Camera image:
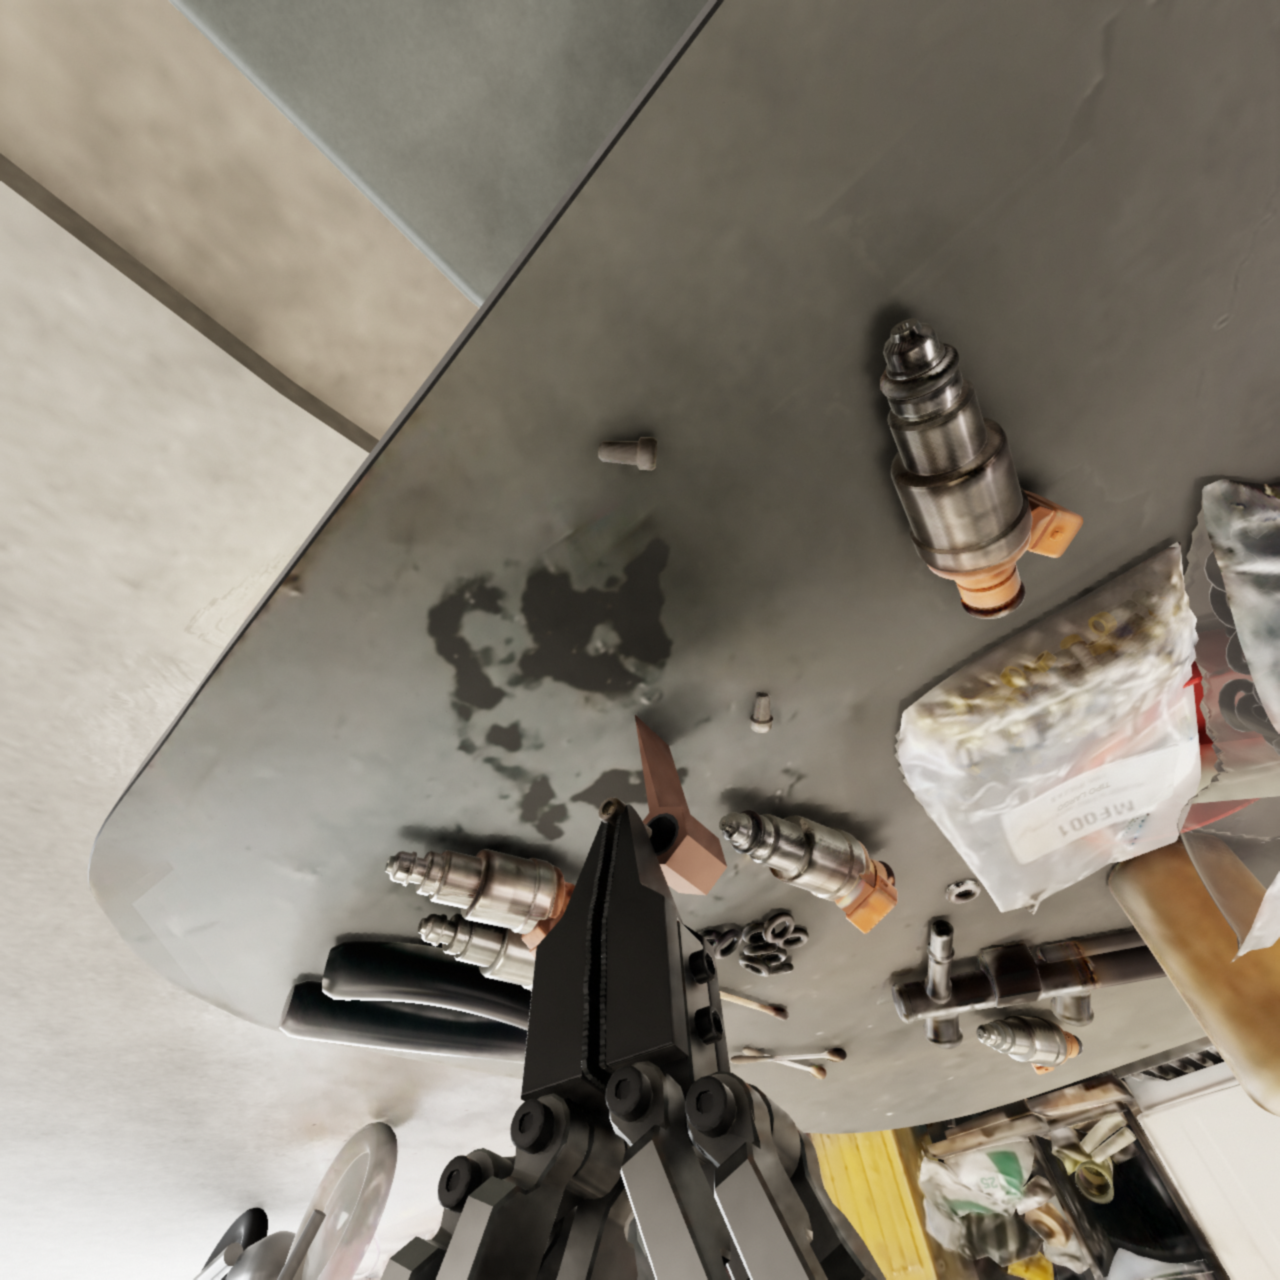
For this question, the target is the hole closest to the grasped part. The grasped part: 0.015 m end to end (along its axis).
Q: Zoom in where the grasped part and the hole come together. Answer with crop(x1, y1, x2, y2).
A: crop(610, 770, 720, 880)
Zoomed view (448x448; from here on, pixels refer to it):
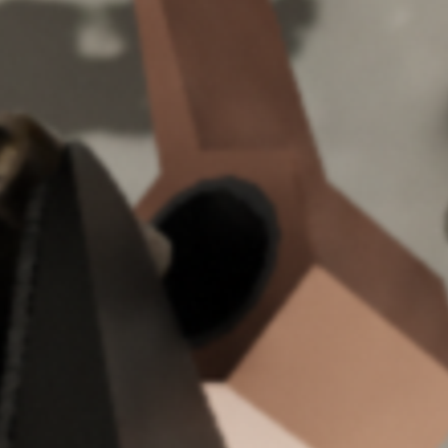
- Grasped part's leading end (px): [152, 266]
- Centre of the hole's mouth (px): [200, 262]
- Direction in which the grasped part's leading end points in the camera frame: [0.62, 0.58, 0.53]
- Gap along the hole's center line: 2.5 mm
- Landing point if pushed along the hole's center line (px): [176, 284]
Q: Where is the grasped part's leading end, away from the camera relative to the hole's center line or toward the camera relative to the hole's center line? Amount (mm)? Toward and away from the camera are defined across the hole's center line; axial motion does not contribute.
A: 0.6 mm away
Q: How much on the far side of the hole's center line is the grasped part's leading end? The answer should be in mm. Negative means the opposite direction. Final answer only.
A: +0.6
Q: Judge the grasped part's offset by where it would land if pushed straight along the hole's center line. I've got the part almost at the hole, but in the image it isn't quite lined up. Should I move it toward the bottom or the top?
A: top
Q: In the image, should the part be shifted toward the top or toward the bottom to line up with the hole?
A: Toward the top
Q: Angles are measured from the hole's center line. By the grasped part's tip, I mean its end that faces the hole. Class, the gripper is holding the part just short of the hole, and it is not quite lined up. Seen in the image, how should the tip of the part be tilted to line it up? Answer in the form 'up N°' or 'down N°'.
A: down 2°
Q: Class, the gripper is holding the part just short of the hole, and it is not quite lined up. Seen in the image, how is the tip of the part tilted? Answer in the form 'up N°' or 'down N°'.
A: up 2°
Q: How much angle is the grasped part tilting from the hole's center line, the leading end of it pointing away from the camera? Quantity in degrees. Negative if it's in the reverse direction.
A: -2
